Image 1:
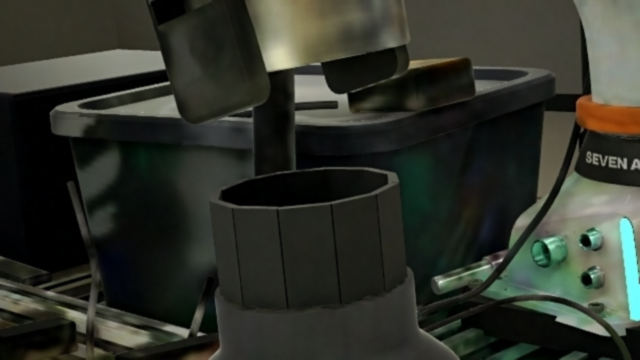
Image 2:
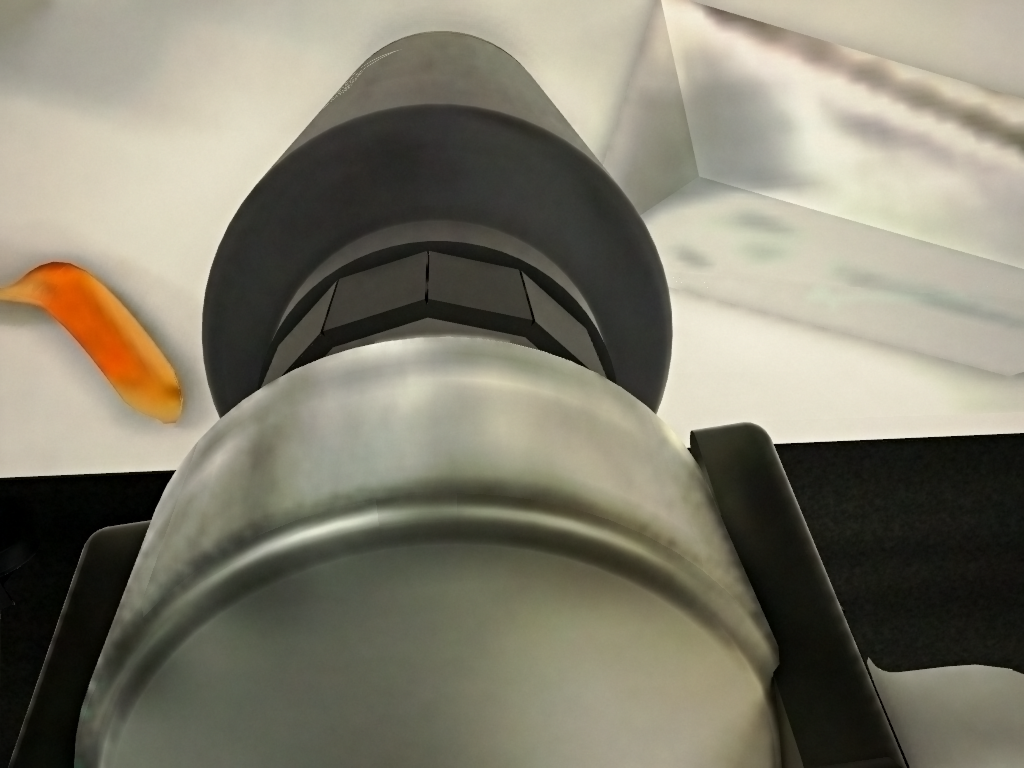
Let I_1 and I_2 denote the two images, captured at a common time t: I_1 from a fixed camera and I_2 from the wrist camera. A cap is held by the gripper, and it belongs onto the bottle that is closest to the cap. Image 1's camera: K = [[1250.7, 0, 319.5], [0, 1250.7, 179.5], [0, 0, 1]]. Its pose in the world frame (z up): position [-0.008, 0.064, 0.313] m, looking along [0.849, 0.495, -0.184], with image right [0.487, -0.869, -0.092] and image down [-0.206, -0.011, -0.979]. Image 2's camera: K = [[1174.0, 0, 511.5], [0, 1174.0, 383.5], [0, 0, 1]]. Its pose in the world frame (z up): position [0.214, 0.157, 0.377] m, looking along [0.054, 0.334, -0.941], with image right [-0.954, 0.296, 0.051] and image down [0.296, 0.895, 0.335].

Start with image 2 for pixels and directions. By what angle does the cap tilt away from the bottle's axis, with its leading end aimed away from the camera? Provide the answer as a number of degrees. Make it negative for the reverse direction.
-6
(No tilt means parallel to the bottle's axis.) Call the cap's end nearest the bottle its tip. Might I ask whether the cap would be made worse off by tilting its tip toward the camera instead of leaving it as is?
Yes
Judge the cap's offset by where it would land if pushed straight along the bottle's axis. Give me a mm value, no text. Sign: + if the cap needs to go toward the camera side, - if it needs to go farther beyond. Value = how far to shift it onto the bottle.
-3.0
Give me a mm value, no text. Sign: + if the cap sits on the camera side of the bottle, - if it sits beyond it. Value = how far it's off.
3.0
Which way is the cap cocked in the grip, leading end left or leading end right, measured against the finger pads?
Left
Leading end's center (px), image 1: x=299, y=63
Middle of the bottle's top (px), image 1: x=304, y=185
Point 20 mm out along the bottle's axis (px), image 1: x=295, y=98
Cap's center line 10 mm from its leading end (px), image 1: x=291, y=18
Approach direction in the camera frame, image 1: [0.09, 0.98, 0.18]
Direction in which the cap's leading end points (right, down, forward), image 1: [0.19, 0.98, 0.12]
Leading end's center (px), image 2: x=440, y=601
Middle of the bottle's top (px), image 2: x=438, y=494
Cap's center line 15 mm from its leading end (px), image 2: x=444, y=722
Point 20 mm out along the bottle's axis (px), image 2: x=436, y=585
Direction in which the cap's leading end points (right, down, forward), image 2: [-0.08, -0.44, 0.90]
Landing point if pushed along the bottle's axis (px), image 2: x=442, y=469
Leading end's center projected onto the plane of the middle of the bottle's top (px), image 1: x=311, y=187
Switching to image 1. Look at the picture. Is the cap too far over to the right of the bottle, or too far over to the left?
right
